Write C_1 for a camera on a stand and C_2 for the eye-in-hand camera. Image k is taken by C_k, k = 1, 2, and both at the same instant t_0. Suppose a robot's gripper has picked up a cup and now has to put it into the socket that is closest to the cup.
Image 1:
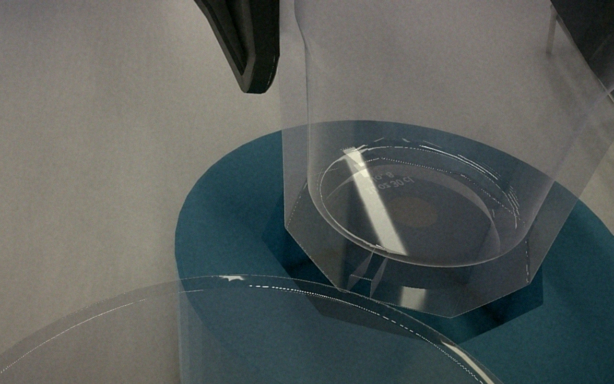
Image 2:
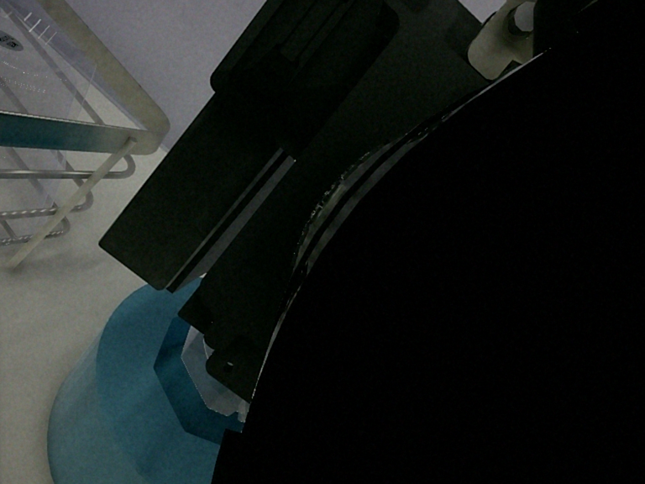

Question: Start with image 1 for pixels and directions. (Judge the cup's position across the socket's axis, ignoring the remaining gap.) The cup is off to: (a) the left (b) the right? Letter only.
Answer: b
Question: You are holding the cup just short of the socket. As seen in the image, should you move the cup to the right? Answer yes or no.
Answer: No
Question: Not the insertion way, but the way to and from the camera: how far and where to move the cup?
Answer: 4.0 mm farther from the camera
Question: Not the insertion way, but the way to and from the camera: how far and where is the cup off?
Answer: 4.0 mm too close to the camera
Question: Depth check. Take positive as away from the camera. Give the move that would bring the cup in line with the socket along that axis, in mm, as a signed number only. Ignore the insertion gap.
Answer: +4.0
